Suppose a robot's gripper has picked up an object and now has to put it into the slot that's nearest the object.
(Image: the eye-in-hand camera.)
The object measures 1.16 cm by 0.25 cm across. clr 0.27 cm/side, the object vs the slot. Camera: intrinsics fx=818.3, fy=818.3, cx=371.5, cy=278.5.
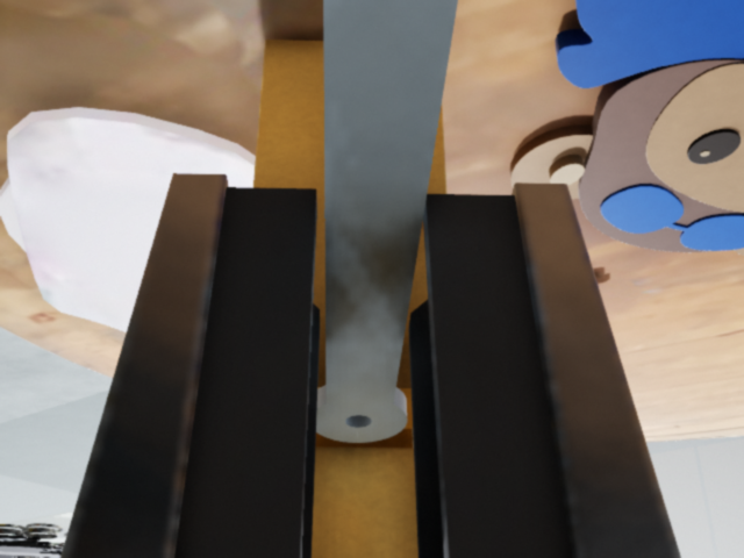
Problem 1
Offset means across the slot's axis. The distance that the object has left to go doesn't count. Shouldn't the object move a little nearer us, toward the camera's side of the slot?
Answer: No
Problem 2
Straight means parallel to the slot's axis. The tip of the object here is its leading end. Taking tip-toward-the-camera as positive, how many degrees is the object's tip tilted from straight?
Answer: 8 degrees
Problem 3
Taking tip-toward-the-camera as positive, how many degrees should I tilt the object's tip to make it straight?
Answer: -8 degrees
